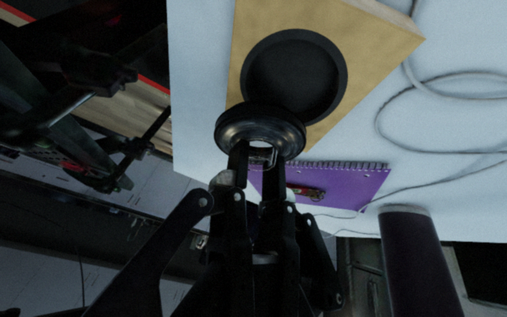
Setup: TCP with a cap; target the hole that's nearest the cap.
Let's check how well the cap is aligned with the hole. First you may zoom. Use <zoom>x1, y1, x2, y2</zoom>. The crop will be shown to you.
<zoom>150, 0, 390, 240</zoom>
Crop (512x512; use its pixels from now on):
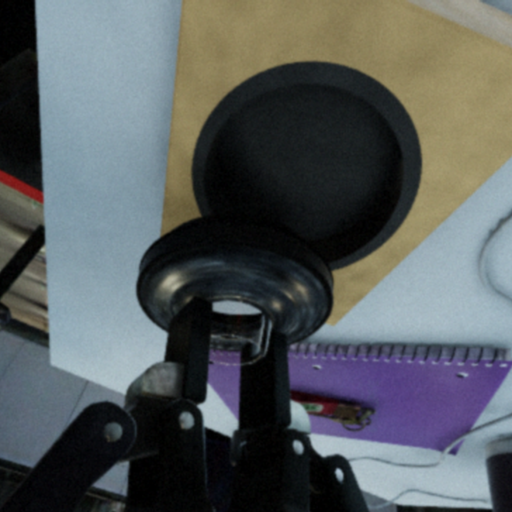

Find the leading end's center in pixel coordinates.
[235, 279]

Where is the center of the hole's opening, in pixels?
[295, 196]

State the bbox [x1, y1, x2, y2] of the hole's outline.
[204, 83, 403, 266]

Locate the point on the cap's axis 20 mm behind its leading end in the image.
[231, 320]

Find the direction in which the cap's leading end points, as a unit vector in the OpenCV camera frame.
[0.09, -0.88, 0.46]

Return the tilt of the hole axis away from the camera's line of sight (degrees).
33.8°

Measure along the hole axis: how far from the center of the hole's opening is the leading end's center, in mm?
32.5 mm

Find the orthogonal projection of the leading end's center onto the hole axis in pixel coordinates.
[283, 250]

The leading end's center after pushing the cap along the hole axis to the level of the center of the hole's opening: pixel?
[251, 229]

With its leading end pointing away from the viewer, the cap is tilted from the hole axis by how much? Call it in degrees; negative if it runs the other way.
-3.6

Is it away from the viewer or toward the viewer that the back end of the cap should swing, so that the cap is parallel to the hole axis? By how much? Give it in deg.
toward, 3.6°

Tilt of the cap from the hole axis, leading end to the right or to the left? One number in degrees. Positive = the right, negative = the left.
-9.7

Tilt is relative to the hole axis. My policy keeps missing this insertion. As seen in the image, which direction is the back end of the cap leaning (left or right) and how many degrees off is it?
Right, 9.7 degrees

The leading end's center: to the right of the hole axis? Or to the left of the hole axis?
left

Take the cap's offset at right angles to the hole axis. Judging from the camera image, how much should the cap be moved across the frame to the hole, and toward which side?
15.0 mm toward the right

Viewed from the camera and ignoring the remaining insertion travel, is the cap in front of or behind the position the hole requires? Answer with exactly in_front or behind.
behind

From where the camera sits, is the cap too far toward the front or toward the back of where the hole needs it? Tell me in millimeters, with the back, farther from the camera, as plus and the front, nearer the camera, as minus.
+21.5 mm
